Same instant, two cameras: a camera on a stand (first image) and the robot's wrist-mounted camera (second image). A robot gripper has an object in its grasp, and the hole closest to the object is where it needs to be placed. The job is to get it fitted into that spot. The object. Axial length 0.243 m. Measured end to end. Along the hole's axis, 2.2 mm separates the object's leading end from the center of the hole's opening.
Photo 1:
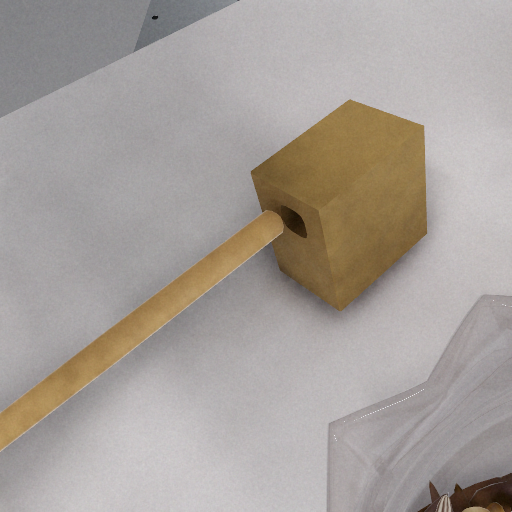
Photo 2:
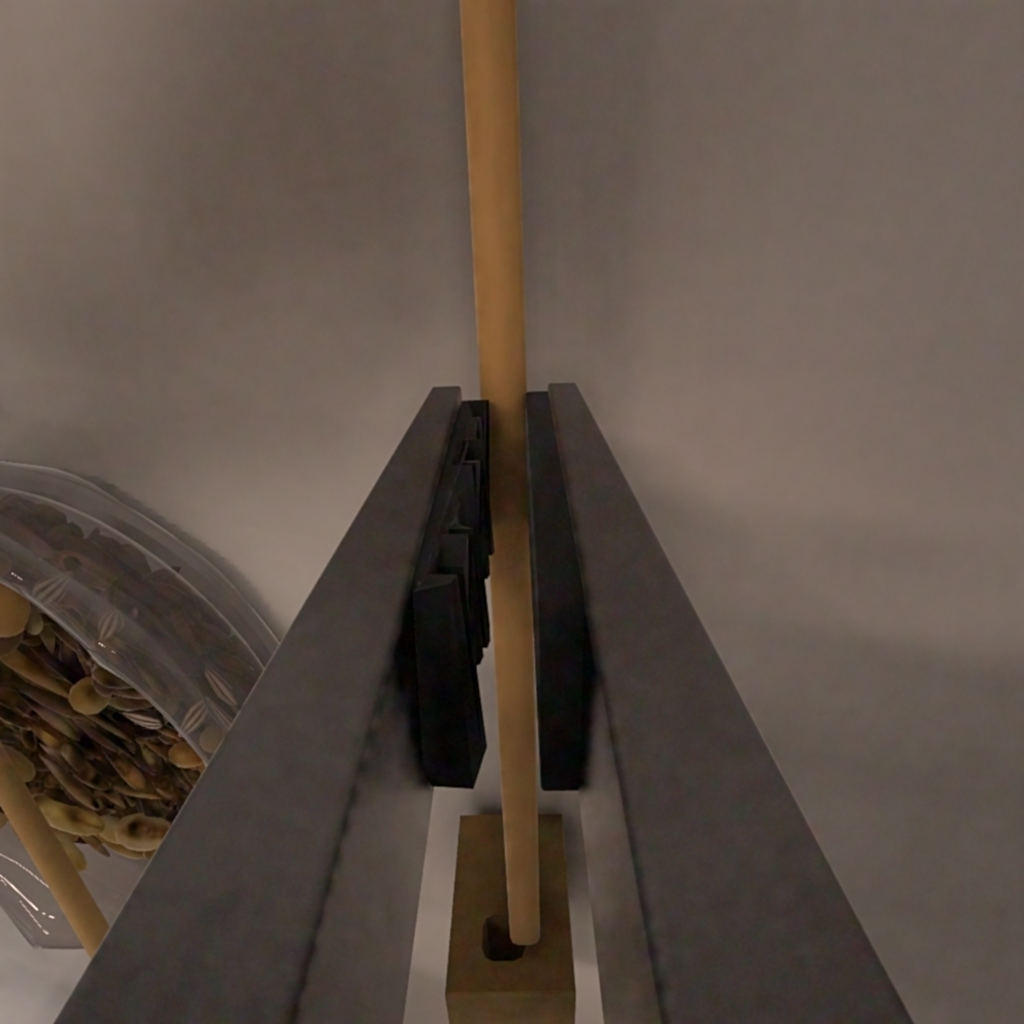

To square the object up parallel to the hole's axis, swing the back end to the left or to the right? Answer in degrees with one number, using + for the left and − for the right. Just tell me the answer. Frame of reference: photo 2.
0
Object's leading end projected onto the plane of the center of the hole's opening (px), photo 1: (282, 215)
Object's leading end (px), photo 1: (276, 219)
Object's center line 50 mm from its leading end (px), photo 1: (140, 324)
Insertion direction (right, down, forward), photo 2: [0.03, 0.89, 0.46]
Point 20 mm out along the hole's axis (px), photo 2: (500, 886)
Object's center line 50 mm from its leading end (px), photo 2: (519, 790)
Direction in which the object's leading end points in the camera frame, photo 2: [0.03, 0.88, 0.47]
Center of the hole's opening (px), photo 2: (503, 937)
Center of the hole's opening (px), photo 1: (293, 221)
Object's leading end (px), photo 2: (525, 931)
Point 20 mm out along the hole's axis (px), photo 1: (242, 262)
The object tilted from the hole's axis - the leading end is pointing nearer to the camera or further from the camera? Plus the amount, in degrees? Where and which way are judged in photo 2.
Further, 1°
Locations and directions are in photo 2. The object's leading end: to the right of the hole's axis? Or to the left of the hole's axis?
Right
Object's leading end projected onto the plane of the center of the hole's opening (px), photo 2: (525, 936)
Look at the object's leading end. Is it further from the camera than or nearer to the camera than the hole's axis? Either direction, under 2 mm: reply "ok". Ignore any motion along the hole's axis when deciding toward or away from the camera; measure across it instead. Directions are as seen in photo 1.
Further
